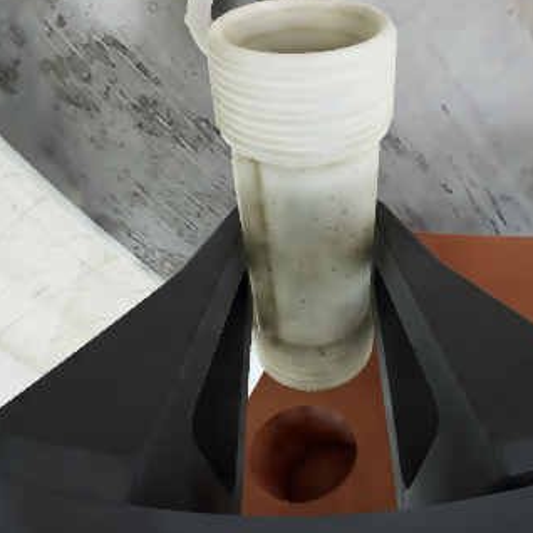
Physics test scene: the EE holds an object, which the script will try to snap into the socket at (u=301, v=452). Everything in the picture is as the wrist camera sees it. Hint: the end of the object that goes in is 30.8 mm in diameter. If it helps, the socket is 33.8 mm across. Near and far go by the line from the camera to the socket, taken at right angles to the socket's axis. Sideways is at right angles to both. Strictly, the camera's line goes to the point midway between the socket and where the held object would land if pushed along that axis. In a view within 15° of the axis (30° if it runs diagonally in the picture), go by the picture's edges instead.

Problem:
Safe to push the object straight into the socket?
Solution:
No. Swing the object's back end 13.1° left and 8.5° to the far side, pivoting on its leading end. Shift the object 21 mm left and 8 mm to the near side. Then slide it straight in.

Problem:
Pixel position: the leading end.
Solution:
[313, 344]

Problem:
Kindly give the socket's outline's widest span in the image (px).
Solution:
111 px

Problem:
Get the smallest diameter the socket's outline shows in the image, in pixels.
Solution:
94 px

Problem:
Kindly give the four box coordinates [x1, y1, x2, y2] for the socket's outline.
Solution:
[248, 405, 356, 502]

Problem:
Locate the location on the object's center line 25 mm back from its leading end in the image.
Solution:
[311, 284]

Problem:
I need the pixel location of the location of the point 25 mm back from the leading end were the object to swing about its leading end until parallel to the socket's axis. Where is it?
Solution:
[282, 286]

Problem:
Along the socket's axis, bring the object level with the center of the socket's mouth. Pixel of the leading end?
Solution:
[344, 398]
